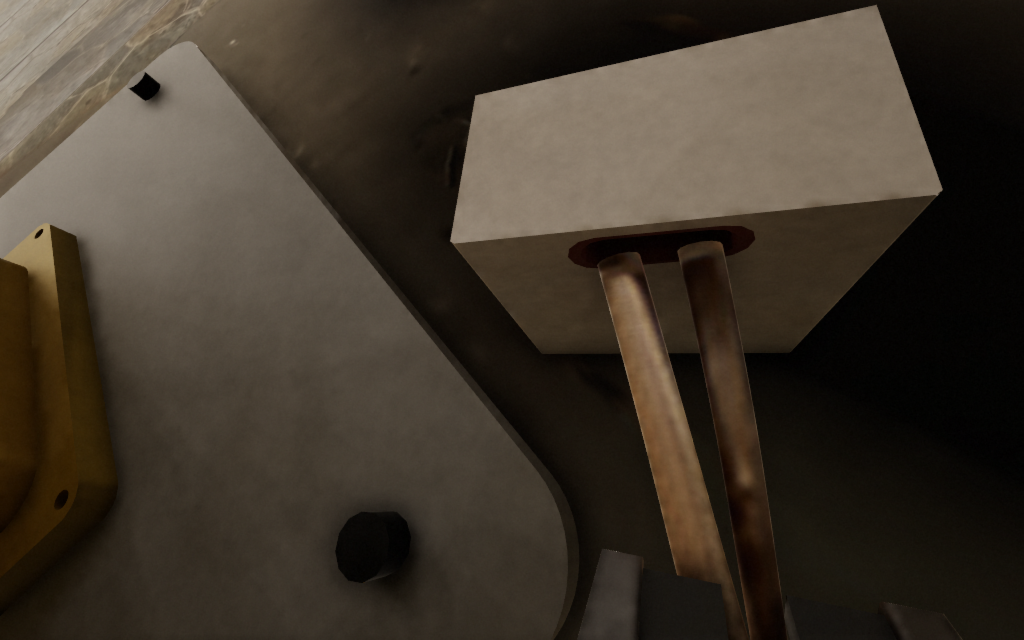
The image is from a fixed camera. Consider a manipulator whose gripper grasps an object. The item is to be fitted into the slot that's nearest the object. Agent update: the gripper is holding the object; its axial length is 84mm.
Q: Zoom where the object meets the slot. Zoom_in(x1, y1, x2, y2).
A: zoom_in(320, 30, 930, 640)
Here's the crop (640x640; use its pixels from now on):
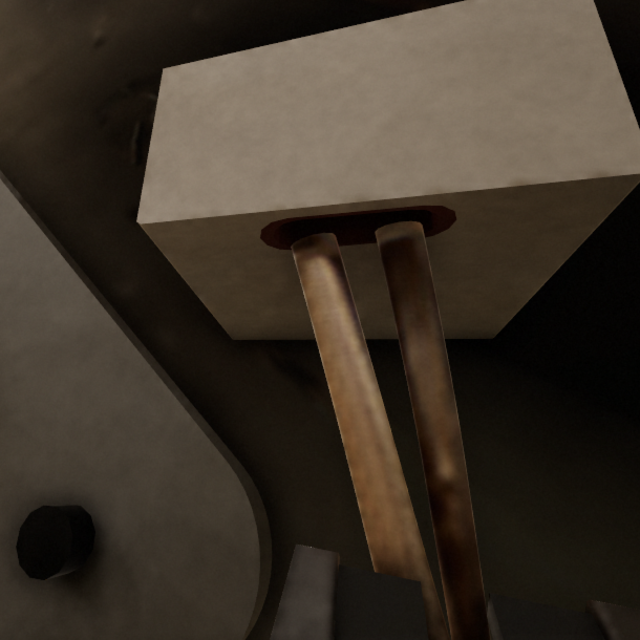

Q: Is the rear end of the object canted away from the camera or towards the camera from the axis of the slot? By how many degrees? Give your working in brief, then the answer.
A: If it were straight, the object would be seen about 59° from end-on
It's seen about 54° from end-on
Its rear end leans 59 - 54 = 5° towards the camera, so its leading end points away from the camera
So: towards, 5 degrees
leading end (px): (352, 232)
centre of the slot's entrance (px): (351, 230)
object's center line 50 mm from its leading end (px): (431, 558)
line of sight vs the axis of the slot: 59 degrees
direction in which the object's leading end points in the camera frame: [-0.01, -0.87, 0.50]
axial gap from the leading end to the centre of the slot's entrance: 0.6 mm
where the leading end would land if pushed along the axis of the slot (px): (352, 229)
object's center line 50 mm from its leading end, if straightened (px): (365, 551)
